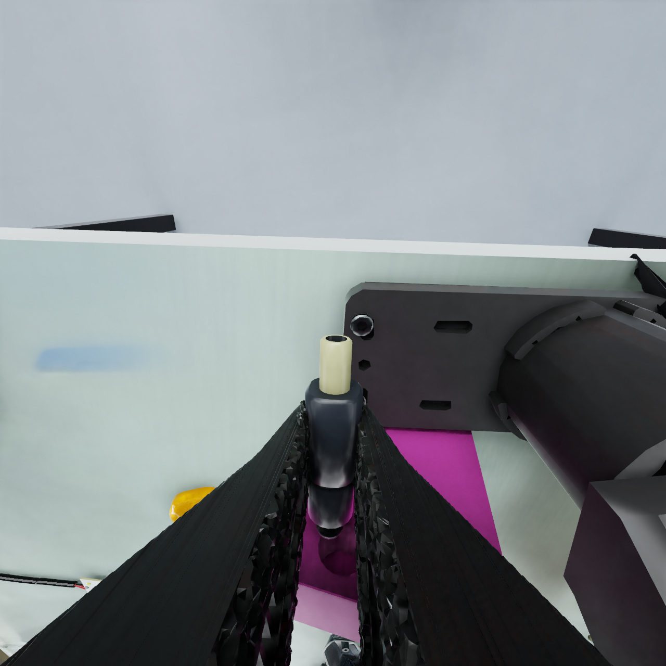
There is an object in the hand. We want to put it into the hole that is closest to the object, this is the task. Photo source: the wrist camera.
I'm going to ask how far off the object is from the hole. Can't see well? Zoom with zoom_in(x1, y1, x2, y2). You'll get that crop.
zoom_in(210, 370, 450, 610)
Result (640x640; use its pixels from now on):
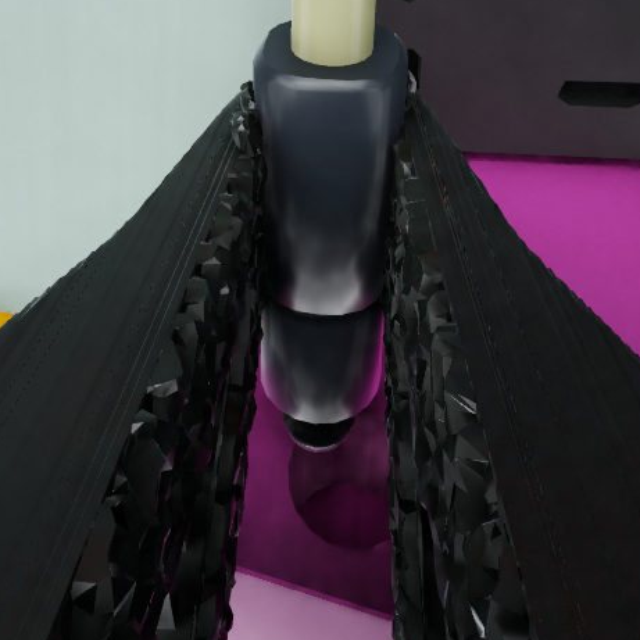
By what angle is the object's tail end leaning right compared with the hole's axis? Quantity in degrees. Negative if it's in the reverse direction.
-1
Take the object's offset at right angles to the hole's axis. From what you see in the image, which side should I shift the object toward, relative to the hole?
The right
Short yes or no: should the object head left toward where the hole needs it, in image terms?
No
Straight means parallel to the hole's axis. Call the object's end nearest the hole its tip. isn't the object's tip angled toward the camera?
yes
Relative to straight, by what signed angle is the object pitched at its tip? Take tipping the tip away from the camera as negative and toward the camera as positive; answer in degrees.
+9°
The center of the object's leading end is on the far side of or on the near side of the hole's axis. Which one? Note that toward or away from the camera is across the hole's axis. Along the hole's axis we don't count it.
Far side
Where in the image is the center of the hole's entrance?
(352, 474)
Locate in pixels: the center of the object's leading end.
(318, 423)
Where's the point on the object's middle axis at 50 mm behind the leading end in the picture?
(330, 68)
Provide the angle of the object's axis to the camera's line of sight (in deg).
41°
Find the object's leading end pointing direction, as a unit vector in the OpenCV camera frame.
[-0.03, 0.96, 0.27]
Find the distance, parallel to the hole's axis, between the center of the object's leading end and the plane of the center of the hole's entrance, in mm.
2.7 mm
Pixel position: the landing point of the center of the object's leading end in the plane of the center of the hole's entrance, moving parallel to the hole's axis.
(317, 436)
